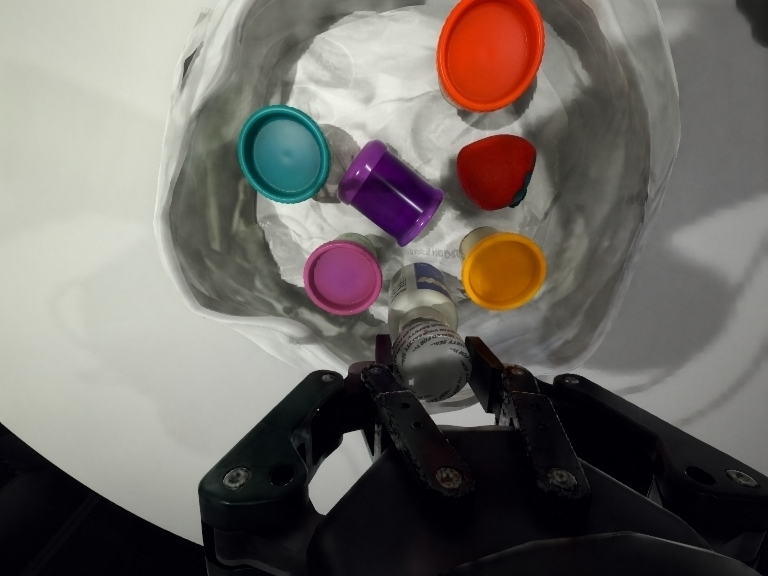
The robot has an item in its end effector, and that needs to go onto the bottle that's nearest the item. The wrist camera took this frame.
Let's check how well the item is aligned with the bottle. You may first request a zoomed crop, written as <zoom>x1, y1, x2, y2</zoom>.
<zoom>350, 270, 490, 410</zoom>
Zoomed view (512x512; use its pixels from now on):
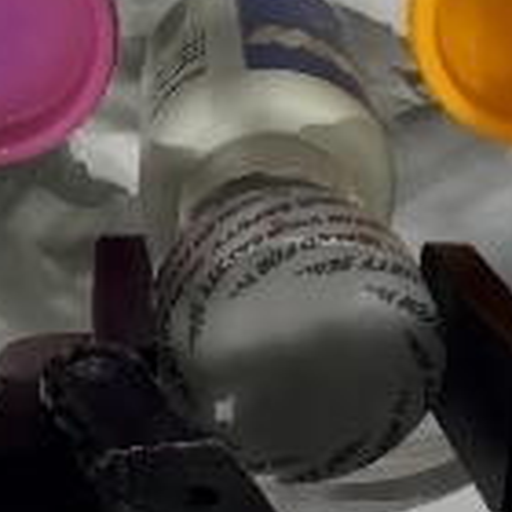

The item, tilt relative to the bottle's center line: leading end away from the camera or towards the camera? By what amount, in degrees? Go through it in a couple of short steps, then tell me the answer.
Leading end at (279, 296)
10 mm back along its center line: (290, 336)
If it were straight, that would be at (285, 337)
The difference has a component of 0.4 px towards the camera
At about 5.96 px/mm, that's 0.4 / 5.96 = 0.1 mm
Its back end leans asin(0.1 / 10) = 1° that way, so its leading end points away from the camera
Answer: away, 1 degree

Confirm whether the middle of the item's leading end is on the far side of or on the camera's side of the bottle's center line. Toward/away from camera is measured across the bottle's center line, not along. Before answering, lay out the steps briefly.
Leading end at (279, 296), bottle at (276, 259)
Gap along the axis ≈ 17.4 mm
Pushed straight on, it lands at (270, 234)
Its miss has a component of 25.9 px towards the camera
Scale that way ≈ 5.32 px/mm
Offset = 25.9 / 5.32 = 4.9 mm
Answer: camera's side
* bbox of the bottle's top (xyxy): [174, 170, 377, 343]
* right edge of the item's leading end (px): (404, 275)
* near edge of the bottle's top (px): (263, 170)
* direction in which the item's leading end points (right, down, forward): [-0.03, -0.37, 0.93]
